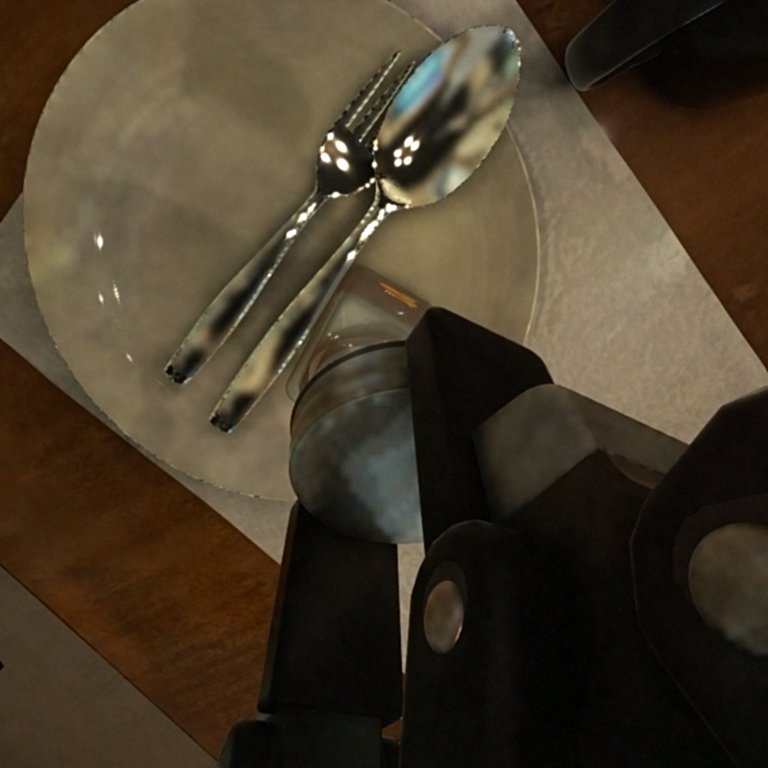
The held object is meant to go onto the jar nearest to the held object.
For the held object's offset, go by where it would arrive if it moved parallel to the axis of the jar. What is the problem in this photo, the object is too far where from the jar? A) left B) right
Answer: B
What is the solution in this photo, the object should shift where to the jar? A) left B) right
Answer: A
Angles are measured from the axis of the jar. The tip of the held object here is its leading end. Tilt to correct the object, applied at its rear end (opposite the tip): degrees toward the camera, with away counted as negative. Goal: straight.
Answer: 19°
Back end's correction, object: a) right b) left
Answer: b
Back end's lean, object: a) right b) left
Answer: a
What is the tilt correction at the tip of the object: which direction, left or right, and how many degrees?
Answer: Right, 4°
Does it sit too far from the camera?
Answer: No.
